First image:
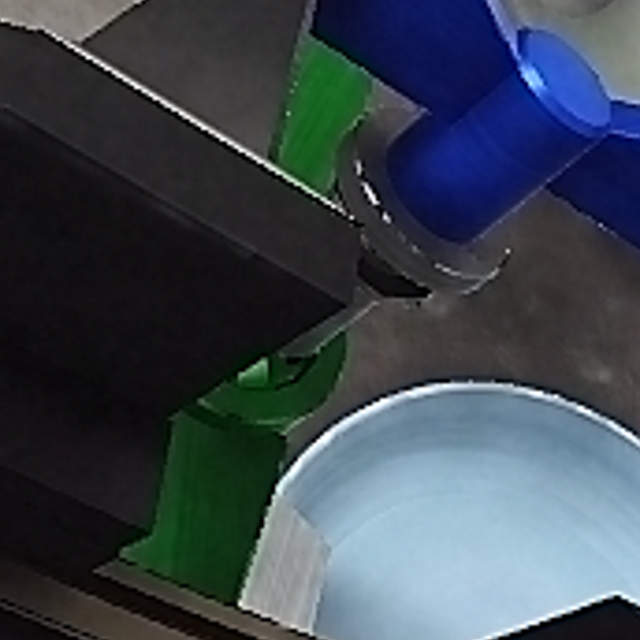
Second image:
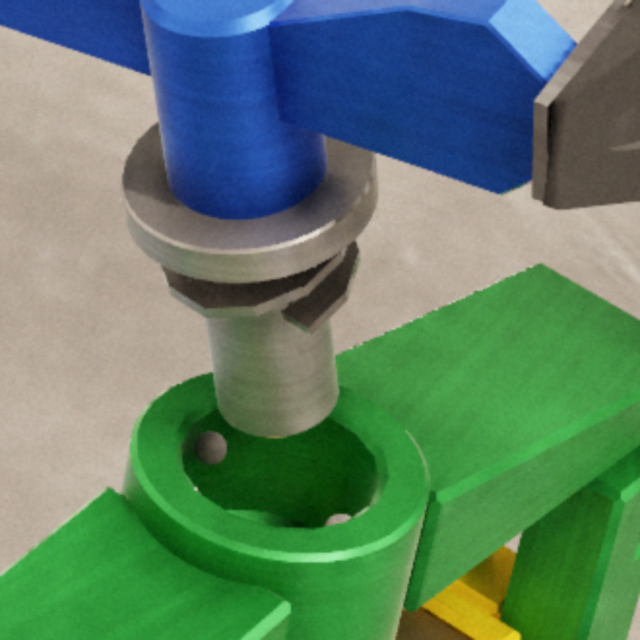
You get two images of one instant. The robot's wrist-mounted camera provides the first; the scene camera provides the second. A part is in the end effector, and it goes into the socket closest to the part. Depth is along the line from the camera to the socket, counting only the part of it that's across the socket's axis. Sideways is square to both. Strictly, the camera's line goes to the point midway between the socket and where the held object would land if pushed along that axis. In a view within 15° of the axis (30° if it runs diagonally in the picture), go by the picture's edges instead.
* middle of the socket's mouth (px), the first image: (248, 314)
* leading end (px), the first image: (276, 321)
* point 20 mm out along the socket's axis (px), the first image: (320, 248)
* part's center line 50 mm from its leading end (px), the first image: (554, 89)
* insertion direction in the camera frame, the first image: [-0.54, 0.50, 0.68]
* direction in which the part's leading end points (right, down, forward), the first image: [-0.67, 0.58, 0.46]
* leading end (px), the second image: (279, 406)
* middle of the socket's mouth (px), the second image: (281, 458)
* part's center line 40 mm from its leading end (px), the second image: (236, 86)
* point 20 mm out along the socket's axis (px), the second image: (314, 296)
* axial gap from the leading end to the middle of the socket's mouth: 4.1 mm
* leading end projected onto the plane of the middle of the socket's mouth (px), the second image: (272, 438)
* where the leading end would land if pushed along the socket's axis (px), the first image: (262, 334)

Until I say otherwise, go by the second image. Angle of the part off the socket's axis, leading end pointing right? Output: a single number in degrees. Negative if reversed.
14

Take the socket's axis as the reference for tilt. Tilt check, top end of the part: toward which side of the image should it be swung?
Right

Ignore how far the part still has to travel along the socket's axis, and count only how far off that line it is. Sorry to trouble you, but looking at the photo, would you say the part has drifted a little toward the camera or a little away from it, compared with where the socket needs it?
away

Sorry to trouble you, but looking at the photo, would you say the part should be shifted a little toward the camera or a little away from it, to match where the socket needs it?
toward

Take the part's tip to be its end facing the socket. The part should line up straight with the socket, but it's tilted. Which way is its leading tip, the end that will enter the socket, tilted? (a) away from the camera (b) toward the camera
a

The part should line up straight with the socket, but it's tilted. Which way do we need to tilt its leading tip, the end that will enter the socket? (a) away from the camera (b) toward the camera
b
